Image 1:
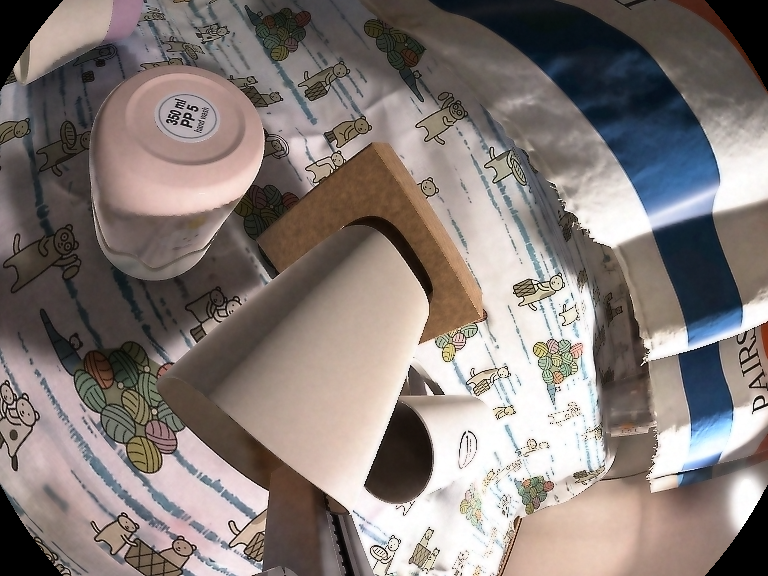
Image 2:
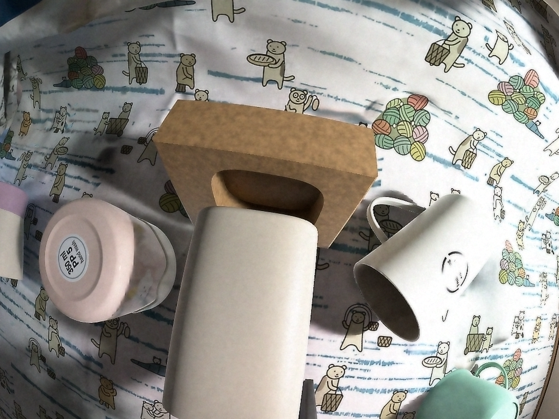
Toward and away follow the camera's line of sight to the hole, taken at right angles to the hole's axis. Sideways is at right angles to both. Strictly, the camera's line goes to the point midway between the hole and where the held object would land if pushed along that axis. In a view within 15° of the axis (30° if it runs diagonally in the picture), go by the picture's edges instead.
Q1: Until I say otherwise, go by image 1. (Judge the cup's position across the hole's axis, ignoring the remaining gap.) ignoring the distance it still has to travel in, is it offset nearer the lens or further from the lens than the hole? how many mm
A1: nearer the lens, 3.9 mm

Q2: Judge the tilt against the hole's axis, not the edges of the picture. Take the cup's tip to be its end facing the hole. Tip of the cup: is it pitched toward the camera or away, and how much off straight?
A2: Toward, 8°

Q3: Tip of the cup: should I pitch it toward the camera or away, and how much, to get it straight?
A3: Away, 8°

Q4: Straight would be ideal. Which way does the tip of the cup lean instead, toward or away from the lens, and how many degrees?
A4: Toward the lens, 8°
